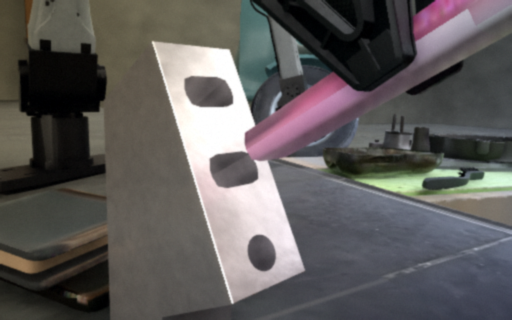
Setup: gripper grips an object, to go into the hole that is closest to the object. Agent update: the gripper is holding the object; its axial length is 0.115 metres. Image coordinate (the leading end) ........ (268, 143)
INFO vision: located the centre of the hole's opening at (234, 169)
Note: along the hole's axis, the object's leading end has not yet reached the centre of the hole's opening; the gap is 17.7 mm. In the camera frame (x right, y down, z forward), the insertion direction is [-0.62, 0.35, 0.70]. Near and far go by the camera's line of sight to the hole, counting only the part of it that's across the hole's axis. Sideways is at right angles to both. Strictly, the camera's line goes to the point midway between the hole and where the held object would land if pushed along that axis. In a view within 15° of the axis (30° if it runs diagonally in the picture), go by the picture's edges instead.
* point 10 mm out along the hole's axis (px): (252, 159)

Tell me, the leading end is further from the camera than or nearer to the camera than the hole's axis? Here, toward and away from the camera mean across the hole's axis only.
further

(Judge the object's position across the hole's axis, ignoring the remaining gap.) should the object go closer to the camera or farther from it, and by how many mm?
closer to the camera, 2.6 mm
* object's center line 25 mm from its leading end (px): (320, 113)
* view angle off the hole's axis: 42.6°
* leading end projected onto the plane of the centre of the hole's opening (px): (236, 162)

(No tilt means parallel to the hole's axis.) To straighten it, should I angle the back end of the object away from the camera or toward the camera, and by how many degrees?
Away from the camera, 4.0 degrees

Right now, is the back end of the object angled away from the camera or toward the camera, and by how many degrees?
Toward the camera, 4.0 degrees

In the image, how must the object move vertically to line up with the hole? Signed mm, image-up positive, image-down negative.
-1.8 mm

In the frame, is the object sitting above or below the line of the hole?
Above
